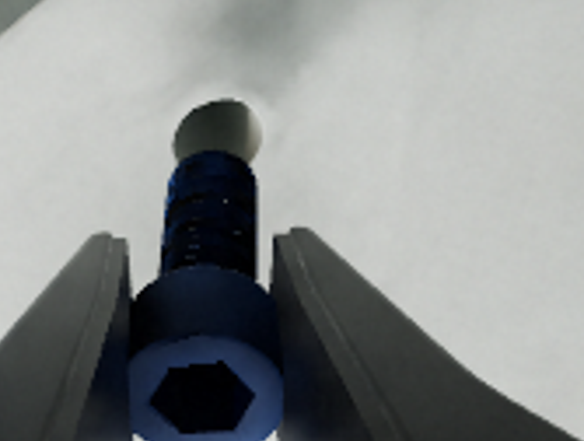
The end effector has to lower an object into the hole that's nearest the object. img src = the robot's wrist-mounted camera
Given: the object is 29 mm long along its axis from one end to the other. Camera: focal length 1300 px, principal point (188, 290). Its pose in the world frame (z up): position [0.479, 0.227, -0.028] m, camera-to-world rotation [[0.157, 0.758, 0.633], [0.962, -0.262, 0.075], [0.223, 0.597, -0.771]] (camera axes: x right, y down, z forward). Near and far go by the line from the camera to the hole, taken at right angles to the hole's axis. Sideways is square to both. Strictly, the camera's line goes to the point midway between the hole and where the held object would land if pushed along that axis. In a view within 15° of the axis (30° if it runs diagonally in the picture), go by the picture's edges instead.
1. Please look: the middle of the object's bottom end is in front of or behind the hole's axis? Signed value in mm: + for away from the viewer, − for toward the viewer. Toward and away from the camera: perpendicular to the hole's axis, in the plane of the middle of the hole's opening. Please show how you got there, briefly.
Leading end at (212, 186), hole at (218, 140)
Gap along the axis ≈ 10.5 mm
Pushed straight in, it lands at (186, 127)
Its miss has a component of 25.5 px toward the viewer
Scale that way ≈ 8.66 px/mm
Offset = 25.5 / 8.66 = 2.9 mm
Final answer: -2.9
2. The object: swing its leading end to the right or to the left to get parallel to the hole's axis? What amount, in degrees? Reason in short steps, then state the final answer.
Leading end at (212, 186)
20 mm back along its center line: (205, 325)
If it were straight, that would be at (273, 323)
The difference has a component of 62.4 px to the left
At about 12.82 px/mm, that's 62.4 / 12.82 = 4.9 mm
Its back end leans asin(4.9 / 20) = 14° that way, so its leading end points to the right
Final answer: Left, 14°
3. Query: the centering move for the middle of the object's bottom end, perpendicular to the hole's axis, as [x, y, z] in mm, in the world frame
[2.4, 2.8, 0.0]
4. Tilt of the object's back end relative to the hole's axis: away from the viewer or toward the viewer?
Toward
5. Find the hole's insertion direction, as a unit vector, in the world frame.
[0.00, 0.00, -1.00]
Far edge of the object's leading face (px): (228, 221)
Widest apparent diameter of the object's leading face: 91 px
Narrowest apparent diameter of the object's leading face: 76 px
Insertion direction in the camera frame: [-0.22, -0.60, 0.77]
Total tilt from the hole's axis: 15°
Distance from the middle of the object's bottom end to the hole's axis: 3.7 mm
